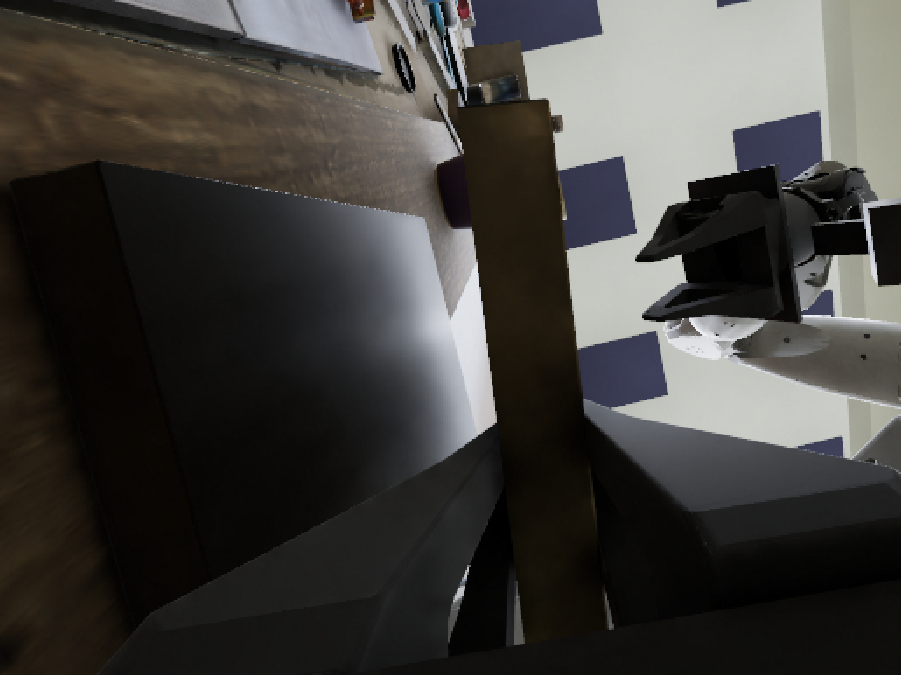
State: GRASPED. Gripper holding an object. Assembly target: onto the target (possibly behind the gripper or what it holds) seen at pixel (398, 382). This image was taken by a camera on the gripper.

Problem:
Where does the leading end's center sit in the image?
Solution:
(519,358)

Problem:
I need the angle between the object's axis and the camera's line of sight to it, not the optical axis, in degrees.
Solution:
87

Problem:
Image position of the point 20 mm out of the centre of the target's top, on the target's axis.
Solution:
(448,370)

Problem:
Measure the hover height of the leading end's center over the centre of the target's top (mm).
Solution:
46.8

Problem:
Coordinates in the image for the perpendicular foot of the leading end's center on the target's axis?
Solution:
(515,354)

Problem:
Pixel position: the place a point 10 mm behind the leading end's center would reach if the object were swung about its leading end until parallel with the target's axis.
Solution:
(543,353)

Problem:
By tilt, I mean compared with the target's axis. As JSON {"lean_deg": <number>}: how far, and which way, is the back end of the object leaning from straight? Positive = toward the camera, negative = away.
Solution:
{"lean_deg": -4}

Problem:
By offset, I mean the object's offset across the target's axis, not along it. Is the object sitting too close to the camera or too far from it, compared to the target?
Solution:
Too far

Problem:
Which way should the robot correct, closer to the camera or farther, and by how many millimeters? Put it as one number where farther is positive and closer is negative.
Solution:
-10.0 mm

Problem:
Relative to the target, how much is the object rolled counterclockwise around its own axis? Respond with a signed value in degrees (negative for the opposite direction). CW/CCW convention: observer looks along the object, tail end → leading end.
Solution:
2

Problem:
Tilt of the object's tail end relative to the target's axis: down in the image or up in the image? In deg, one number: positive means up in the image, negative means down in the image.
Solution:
-6
